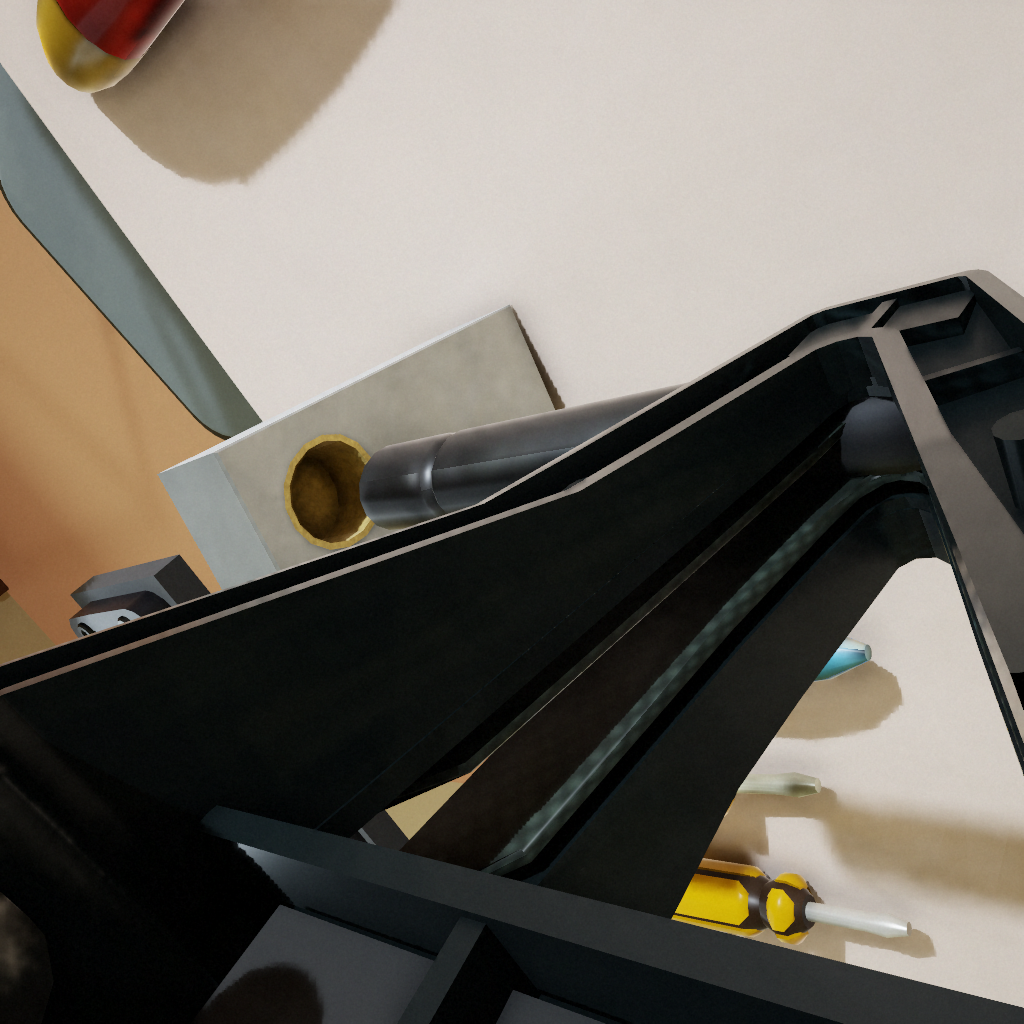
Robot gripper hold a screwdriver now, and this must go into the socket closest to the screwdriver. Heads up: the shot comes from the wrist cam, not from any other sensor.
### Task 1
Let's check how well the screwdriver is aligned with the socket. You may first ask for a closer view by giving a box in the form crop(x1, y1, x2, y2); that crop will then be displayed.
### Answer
crop(90, 140, 650, 700)
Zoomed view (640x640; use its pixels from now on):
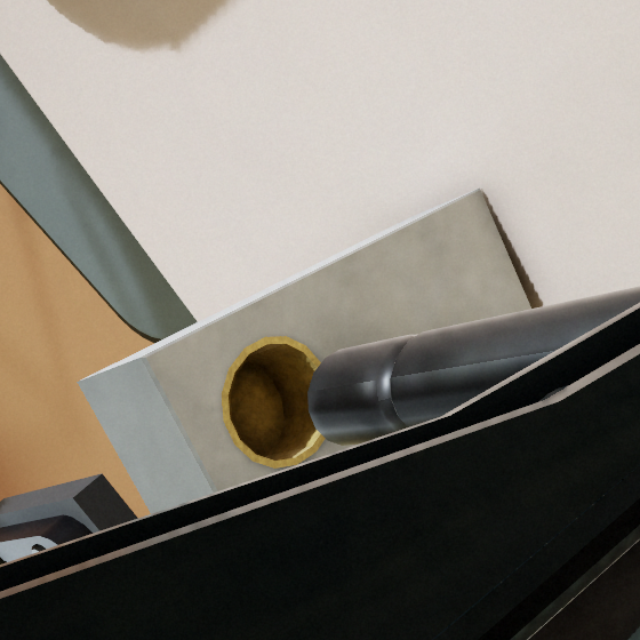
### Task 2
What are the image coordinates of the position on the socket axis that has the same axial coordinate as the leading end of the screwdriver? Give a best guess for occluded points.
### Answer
(395, 370)
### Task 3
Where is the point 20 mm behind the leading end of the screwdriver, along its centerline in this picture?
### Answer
(474, 377)
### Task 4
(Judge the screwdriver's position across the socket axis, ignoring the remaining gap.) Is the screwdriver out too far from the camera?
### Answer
No
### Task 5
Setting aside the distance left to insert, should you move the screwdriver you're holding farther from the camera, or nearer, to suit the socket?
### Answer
Farther
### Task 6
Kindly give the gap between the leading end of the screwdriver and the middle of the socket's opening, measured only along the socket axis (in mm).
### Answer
23.0 mm
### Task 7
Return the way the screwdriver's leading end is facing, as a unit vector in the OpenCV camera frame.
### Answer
[-0.72, 0.08, 0.69]
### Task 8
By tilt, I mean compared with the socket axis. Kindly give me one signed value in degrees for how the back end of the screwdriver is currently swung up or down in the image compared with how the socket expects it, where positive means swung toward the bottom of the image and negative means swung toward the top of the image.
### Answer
+4°
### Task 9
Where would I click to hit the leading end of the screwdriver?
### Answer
(342, 398)
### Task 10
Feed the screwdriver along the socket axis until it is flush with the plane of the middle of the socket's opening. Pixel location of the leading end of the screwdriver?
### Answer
(227, 427)
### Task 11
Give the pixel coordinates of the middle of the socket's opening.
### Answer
(280, 402)
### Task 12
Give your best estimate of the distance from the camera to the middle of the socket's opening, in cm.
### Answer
13.4 cm
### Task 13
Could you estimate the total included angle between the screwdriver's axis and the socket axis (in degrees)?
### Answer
4 degrees
